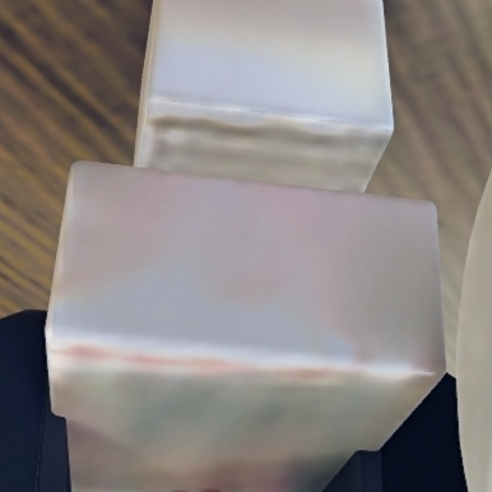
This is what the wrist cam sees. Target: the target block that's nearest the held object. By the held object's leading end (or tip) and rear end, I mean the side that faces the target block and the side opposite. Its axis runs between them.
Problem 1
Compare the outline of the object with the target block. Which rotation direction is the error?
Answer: Counterclockwise
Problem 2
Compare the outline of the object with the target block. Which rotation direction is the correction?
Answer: Clockwise
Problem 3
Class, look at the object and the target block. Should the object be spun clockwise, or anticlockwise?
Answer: clockwise
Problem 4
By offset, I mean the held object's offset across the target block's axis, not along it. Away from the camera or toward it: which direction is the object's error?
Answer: Toward the camera.
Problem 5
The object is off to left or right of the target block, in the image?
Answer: Left
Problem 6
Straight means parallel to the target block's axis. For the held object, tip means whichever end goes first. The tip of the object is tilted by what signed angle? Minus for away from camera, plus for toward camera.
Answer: +4°
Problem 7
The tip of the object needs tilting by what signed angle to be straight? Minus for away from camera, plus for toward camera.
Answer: -4°
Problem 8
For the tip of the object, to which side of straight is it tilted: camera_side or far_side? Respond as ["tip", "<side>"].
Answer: ["tip", "camera_side"]
